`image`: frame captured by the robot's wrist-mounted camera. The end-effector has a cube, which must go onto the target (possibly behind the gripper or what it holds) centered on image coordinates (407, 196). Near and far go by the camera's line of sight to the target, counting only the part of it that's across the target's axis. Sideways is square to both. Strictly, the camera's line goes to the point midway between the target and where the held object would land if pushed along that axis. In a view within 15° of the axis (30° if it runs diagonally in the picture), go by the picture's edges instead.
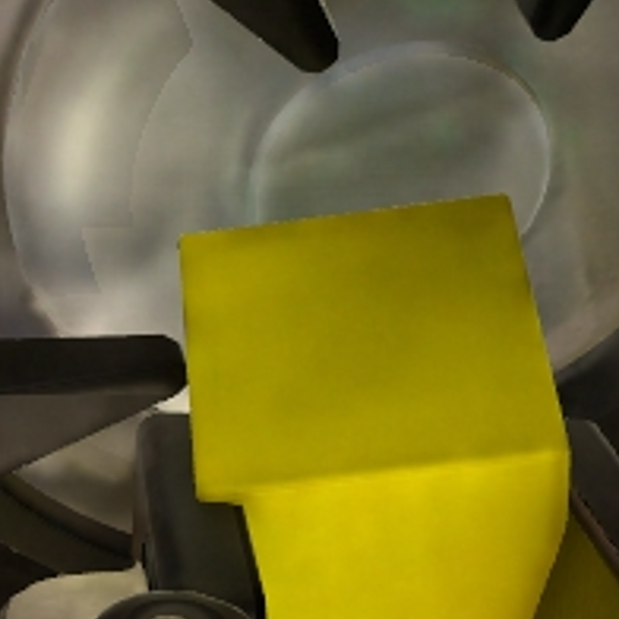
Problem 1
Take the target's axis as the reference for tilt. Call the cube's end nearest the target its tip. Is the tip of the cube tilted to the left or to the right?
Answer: The tip is tilted to the right.
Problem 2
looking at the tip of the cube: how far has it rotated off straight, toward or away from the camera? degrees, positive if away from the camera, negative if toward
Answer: -6°
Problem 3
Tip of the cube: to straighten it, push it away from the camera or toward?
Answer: Away
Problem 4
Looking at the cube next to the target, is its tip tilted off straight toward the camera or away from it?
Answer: Its tip is tilted off toward the camera.
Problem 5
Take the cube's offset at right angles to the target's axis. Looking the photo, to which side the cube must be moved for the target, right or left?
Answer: Right
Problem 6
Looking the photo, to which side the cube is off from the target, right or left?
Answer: Left
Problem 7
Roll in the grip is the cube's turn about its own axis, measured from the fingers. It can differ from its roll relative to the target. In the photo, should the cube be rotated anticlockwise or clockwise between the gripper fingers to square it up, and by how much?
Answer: It should be rotated 12° clockwise between the fingers.
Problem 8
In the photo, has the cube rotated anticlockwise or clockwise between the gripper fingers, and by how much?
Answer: It has rotated 12° anticlockwise between the fingers.
